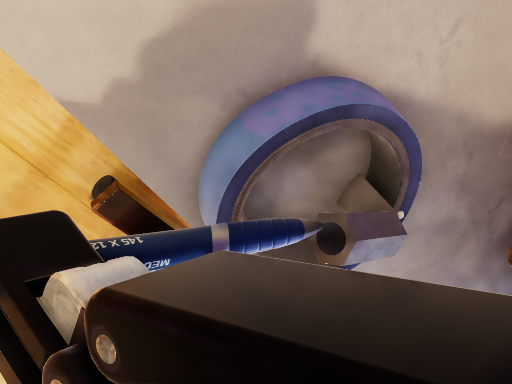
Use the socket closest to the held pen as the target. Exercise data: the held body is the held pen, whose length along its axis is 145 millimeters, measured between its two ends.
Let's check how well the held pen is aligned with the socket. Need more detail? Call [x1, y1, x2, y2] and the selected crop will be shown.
[230, 130, 380, 280]
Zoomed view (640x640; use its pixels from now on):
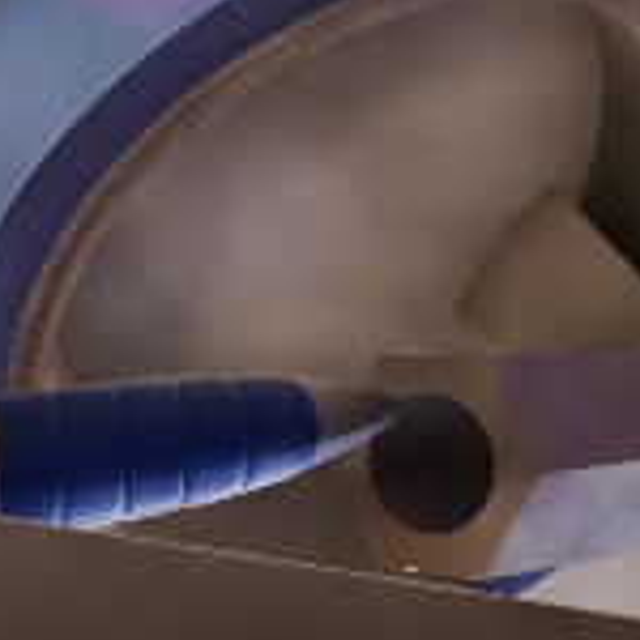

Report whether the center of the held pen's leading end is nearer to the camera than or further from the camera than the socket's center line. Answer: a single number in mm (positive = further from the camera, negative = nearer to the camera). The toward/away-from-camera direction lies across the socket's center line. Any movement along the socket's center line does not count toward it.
2.2

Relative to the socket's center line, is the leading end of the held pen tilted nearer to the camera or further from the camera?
nearer

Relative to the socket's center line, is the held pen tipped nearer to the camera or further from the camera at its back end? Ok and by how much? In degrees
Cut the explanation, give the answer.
4.3° further

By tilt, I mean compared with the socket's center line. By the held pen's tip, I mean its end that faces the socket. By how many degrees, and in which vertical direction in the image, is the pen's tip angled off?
2.7° up

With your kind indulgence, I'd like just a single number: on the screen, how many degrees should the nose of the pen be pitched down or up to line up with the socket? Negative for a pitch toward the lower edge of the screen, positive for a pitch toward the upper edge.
-2.7°
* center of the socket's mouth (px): [429, 463]
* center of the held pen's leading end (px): [385, 408]
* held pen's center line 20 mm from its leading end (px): [231, 433]
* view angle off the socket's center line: 34.0°
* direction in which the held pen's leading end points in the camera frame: [0.72, -0.05, 0.69]
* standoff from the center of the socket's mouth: 2.7 mm
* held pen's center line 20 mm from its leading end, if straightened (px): [243, 419]
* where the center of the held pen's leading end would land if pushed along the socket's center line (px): [402, 407]
